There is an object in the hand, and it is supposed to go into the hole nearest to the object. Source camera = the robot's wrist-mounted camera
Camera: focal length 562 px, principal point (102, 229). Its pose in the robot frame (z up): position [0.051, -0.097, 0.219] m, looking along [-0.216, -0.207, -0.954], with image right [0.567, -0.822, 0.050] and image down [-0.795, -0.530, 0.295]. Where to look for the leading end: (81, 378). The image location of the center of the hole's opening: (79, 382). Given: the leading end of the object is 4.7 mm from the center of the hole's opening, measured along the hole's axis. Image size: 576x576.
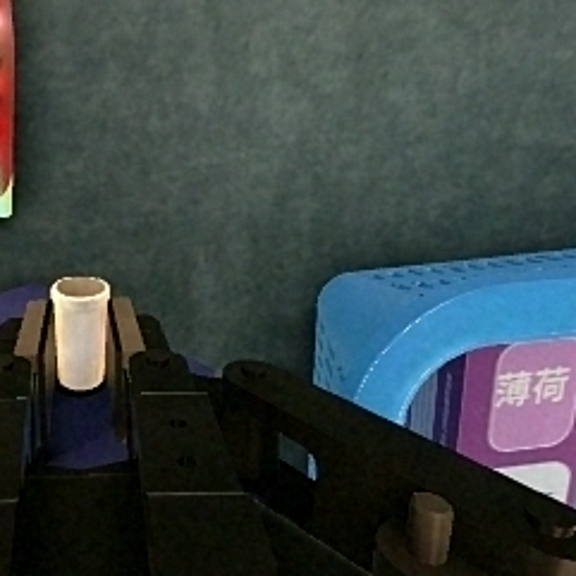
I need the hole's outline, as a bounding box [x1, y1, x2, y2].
[52, 368, 105, 397]
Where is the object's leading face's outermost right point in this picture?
(103, 377)
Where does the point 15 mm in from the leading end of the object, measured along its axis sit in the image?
(80, 329)
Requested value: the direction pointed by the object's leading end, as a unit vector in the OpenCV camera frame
[-0.01, 0.95, 0.32]
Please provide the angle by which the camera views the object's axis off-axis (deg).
56.4
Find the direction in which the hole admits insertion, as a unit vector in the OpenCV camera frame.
[0.01, 0.96, 0.30]
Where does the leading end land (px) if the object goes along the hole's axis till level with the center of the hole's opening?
(81, 392)
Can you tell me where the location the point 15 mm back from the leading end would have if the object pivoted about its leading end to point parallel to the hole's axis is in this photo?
(79, 329)
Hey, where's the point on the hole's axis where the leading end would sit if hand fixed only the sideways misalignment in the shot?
(79, 367)
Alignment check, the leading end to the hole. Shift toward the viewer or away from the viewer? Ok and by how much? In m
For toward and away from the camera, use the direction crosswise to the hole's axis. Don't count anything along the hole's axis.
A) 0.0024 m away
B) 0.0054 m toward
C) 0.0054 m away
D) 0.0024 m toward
C
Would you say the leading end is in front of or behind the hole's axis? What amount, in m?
0.0054 m in front
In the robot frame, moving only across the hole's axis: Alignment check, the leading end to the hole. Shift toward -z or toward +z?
-z
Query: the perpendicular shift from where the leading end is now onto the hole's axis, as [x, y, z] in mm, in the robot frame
[-0.3, 0.4, -5.4]
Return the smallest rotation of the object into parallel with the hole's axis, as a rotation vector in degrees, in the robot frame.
[-1, 1, 1]
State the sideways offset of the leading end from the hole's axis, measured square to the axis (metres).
0.0054
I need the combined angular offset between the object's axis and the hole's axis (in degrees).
1.9
